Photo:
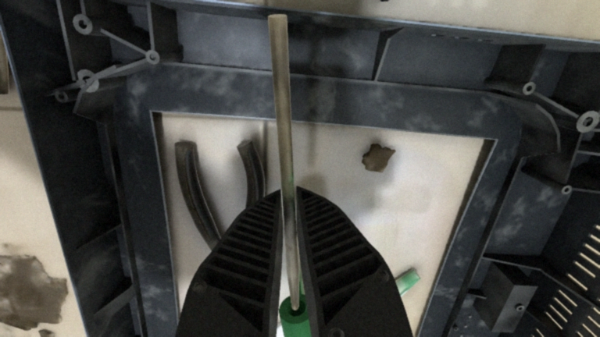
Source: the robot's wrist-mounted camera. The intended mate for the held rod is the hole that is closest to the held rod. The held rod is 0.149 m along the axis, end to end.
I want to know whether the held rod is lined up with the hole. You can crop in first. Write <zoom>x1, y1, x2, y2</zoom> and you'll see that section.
<zoom>240, 217, 360, 337</zoom>
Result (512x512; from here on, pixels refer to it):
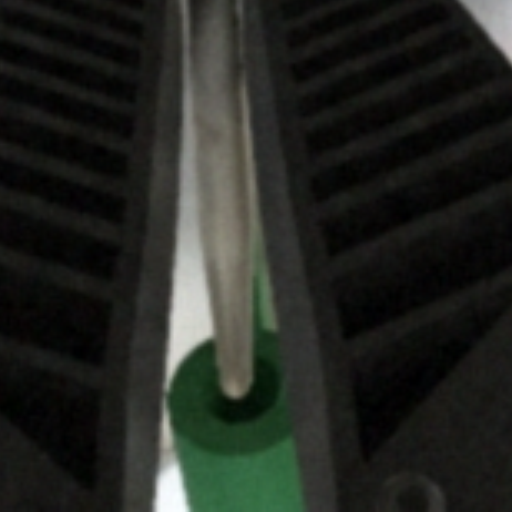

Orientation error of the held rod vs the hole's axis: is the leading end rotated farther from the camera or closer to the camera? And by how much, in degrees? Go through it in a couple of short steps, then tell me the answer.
Leading end at (235, 382)
50 mm back along its center line: (222, 153)
If it were straight, that would be at (180, 76)
The difference has a component of 70.5 px closer to the camera
At about 5.42 px/mm, that's 70.5 / 5.42 = 13.0 mm
Its back end leans asin(13.0 / 50) = 15° that way, so its leading end points farther from the camera
=> 15° farther

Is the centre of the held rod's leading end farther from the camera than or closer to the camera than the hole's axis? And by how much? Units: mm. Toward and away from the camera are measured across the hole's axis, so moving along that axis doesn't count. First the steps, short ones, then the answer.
Leading end at (235, 382), hole at (242, 388)
Gap along the axis ≈ 9.2 mm
Pushed straight in, it lands at (244, 431)
Its miss has a component of 42.5 px closer to the camera
Scale that way ≈ 6.03 px/mm
Offset = 42.5 / 6.03 = 7.0 mm
=> 7.0 mm closer

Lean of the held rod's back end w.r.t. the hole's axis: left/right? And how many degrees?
3° right
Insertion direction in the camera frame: [0.12, 0.91, 0.39]
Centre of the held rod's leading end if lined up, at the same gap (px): (233, 340)
